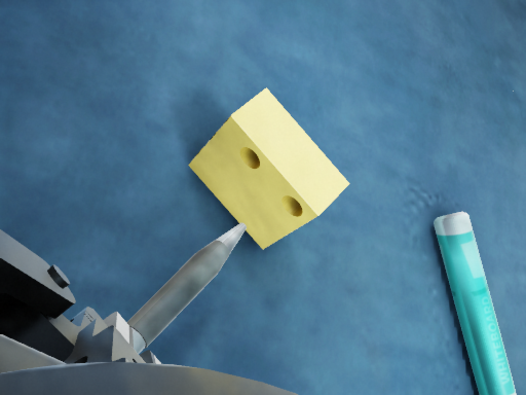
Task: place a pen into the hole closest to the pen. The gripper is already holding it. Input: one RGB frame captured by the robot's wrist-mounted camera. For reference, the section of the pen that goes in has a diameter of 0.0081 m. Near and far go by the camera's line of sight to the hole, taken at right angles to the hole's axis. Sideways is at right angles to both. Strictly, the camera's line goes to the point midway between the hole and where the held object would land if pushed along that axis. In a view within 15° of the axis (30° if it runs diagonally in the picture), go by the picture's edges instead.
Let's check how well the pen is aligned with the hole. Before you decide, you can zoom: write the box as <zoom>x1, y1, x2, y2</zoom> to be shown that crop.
<zoom>190, 90, 360, 260</zoom>
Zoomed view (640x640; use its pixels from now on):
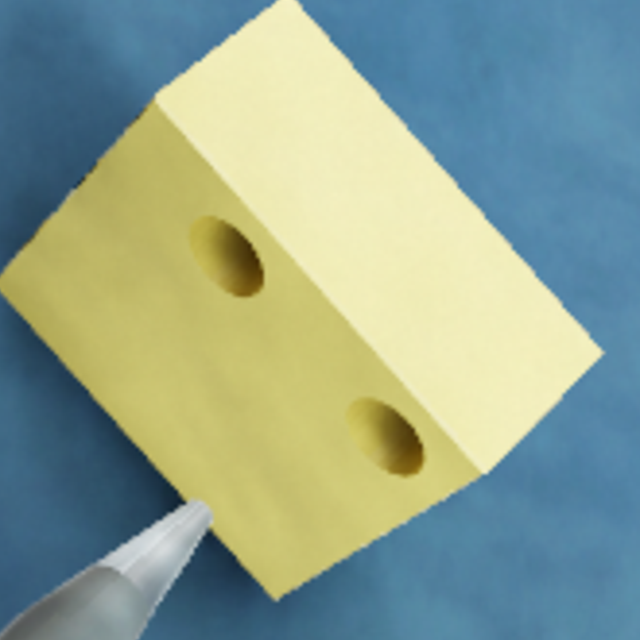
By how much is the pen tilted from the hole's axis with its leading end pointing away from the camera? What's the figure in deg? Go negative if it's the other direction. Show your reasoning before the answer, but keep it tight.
If it were straight, the pen would be seen about 60° from end-on
It's seen about 54° from end-on
Its back end leans 60 - 54 = 6° toward the camera, so its leading end points away from the camera
So: 6
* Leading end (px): (200,511)
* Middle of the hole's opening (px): (385,437)
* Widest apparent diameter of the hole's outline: 98 px
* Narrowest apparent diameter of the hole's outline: 55 px
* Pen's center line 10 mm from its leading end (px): (136,576)
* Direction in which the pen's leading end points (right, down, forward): [0.55, -0.55, 0.63]
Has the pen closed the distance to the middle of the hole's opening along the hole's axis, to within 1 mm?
No
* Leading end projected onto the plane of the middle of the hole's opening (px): (345,376)
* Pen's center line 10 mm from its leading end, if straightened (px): (129,578)
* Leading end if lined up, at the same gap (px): (244,575)
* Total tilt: 6 degrees
